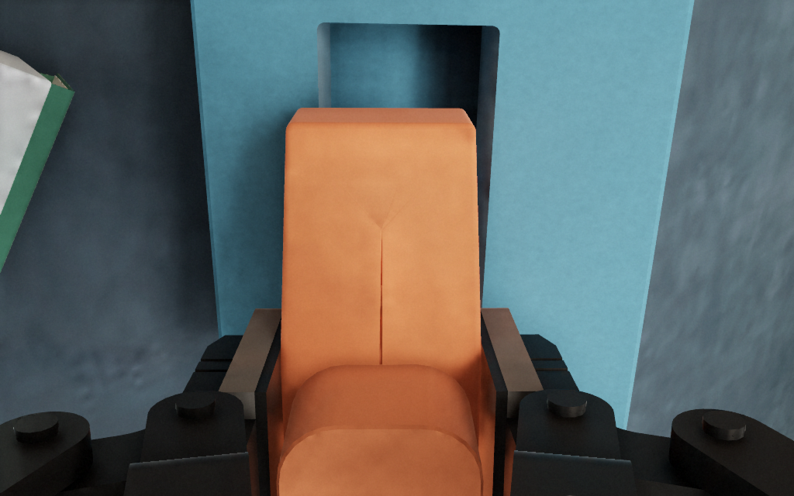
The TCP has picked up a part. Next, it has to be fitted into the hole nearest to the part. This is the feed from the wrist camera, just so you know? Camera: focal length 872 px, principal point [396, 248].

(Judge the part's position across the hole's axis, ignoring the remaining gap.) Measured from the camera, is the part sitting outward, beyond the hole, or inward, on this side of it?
Outward
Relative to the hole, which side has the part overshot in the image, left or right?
Left
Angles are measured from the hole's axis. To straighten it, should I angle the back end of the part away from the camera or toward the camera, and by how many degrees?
Away from the camera, 8 degrees
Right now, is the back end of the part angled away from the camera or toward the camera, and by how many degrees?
Toward the camera, 8 degrees
